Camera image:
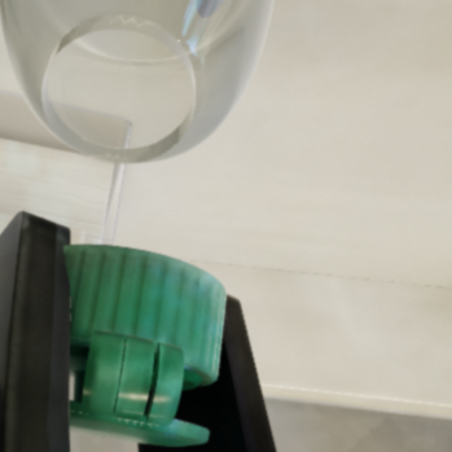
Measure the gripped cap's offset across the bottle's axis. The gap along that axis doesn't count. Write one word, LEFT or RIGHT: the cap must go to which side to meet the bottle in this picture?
LEFT

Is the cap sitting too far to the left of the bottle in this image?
No

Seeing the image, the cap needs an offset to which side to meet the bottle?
The left

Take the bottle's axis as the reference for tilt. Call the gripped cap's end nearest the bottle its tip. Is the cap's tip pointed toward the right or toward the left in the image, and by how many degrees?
Toward the right, 2.3°

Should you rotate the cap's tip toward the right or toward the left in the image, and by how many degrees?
Toward the left, 2.3°

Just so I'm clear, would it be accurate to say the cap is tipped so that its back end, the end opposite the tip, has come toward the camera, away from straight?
No

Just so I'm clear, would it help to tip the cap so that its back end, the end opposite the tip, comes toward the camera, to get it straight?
Yes

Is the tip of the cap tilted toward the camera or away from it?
toward

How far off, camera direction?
16.3 mm too far from the camera.

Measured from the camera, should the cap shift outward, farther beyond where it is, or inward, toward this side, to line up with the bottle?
Inward
